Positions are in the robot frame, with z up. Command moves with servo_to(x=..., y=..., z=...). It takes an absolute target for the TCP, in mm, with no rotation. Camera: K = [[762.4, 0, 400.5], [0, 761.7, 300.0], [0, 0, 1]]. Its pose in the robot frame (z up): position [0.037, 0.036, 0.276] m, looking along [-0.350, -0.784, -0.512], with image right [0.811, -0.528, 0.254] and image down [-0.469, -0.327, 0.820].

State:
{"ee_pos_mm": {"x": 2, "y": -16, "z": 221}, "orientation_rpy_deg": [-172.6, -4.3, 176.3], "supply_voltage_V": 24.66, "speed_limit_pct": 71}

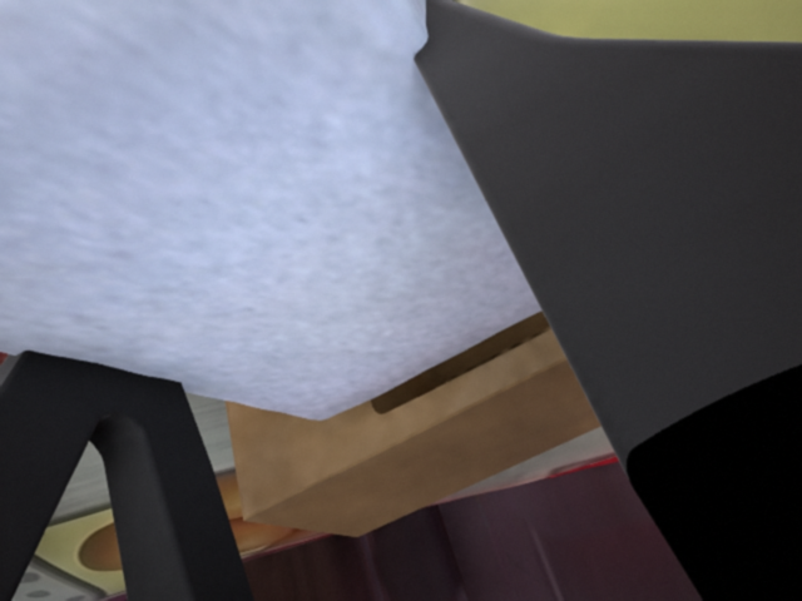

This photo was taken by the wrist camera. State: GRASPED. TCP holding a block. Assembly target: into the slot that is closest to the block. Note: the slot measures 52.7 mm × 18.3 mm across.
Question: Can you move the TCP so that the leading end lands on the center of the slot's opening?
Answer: servo_to(x=3, y=-32, z=216)
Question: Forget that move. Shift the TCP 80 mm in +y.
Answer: servo_to(x=2, y=64, z=221)
